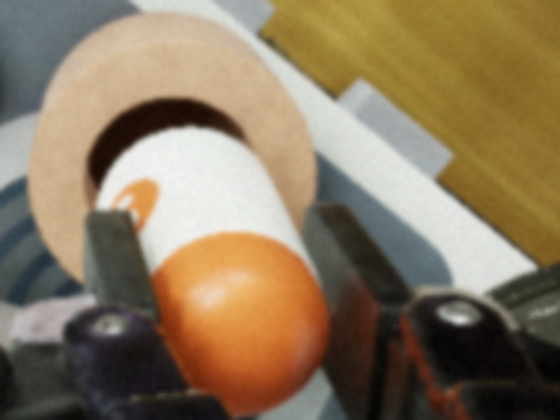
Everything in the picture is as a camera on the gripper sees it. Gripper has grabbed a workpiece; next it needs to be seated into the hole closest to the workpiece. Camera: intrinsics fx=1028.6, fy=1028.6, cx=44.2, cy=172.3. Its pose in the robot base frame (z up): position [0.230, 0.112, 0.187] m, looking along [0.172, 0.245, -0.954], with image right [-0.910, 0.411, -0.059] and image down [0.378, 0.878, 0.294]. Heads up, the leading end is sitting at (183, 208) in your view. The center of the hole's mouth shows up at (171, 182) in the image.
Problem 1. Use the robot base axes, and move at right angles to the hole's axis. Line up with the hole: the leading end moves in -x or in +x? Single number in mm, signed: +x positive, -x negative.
+0.7

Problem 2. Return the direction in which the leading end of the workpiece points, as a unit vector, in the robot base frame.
[0.06, -0.07, -1.00]

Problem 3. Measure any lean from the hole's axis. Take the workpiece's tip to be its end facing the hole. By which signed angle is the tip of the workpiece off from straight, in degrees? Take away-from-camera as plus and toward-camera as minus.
-3.1°

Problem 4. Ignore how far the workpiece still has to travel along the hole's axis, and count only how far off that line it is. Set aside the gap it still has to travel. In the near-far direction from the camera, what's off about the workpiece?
It's too far from the camera.

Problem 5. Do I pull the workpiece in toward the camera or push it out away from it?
Pull it in toward the camera, 3.2 mm.

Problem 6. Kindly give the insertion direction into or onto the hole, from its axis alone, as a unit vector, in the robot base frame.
[0.00, 0.00, -1.00]

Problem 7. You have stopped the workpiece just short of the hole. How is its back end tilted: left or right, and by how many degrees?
Right, 4.3°

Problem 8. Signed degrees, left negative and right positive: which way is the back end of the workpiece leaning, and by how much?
+4.3°

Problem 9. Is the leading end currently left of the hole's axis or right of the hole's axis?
Right

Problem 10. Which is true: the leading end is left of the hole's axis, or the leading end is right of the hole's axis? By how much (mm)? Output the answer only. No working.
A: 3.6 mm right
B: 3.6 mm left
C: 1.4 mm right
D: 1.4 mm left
C

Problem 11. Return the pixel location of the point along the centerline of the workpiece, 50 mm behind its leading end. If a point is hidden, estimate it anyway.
(235, 330)

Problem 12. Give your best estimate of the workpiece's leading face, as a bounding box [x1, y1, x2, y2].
[96, 125, 270, 287]

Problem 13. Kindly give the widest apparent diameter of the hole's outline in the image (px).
177 px

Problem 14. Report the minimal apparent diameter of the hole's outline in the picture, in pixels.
166 px

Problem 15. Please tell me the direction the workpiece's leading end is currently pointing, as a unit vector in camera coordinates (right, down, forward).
[-0.03, -0.33, 0.94]

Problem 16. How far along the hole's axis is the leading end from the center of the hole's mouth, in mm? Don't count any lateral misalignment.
7.7 mm

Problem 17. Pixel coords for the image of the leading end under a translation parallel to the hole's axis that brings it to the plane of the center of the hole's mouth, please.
(180, 196)

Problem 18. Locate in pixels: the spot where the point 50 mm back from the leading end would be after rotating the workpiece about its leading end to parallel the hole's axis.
(207, 319)
